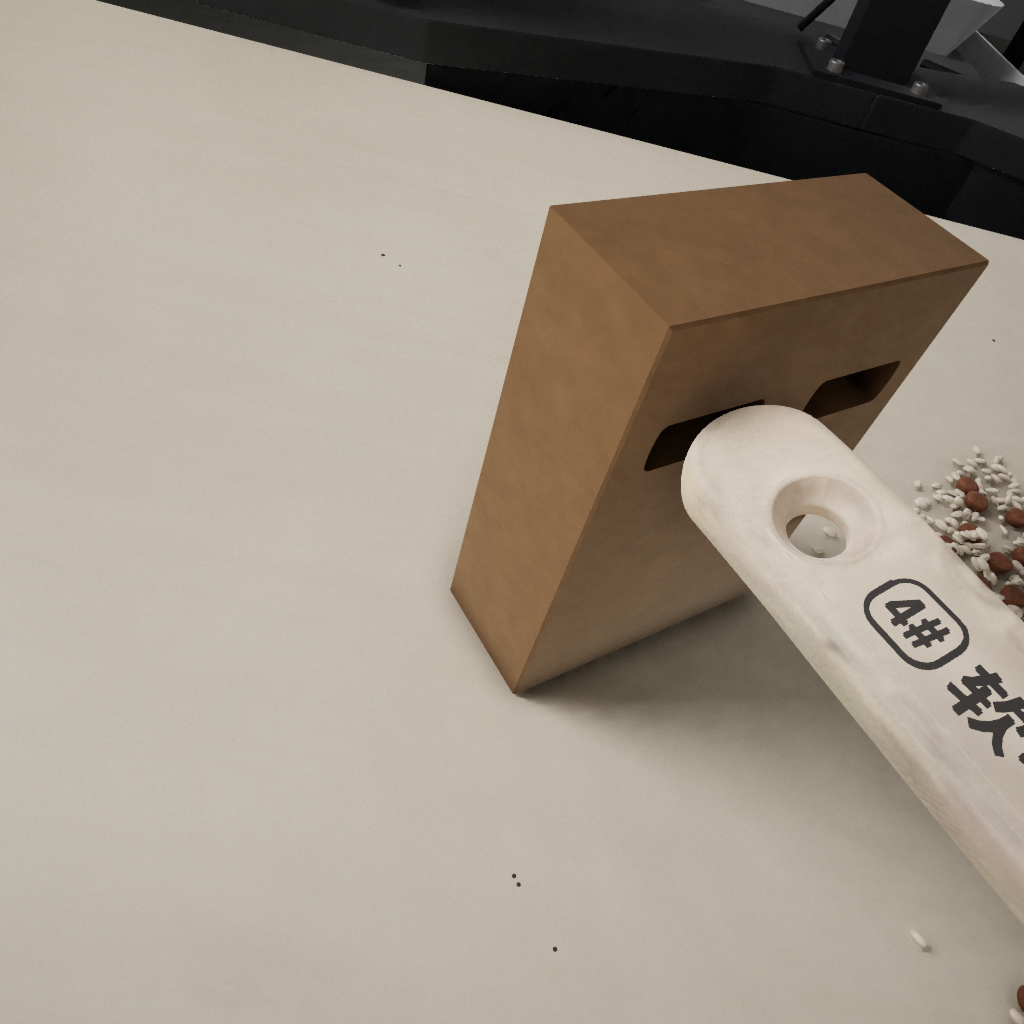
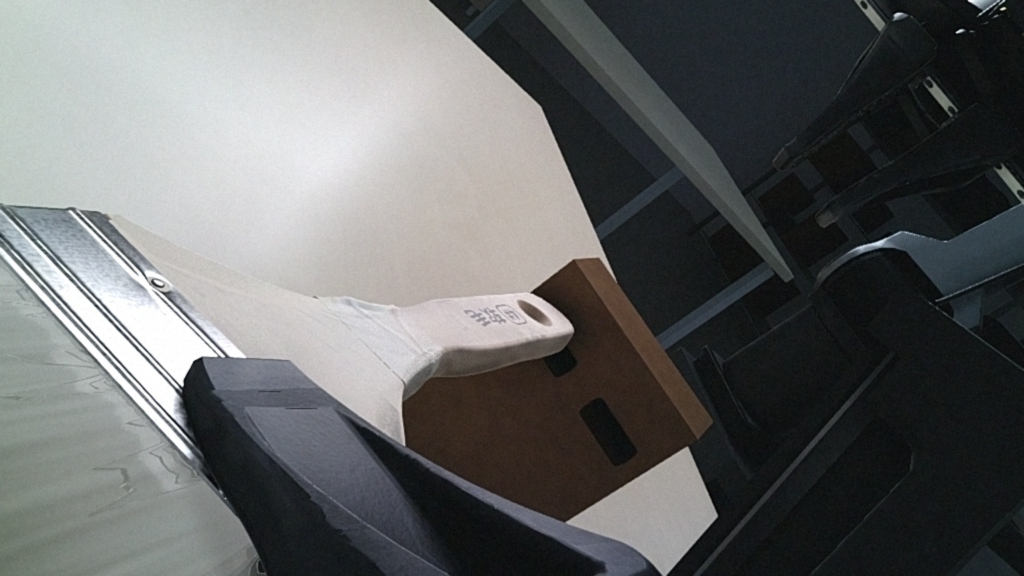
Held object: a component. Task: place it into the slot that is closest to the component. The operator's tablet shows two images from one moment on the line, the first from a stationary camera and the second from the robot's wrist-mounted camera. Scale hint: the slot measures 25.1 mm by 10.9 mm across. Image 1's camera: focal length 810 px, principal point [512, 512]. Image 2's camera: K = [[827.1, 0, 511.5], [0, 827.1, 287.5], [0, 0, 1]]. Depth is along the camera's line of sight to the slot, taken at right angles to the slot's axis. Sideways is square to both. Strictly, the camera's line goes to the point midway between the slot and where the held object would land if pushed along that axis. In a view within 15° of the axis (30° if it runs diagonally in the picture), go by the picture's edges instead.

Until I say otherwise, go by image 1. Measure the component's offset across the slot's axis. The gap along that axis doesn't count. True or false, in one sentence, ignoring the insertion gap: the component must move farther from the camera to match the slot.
True, it must move farther from the camera.

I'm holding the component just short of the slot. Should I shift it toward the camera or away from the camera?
I should shift it away from the camera.

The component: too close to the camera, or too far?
Too close

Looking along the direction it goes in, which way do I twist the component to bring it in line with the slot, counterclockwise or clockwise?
Twist it 17° clockwise.

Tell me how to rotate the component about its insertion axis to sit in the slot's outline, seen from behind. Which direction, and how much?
Clockwise, 17 degrees
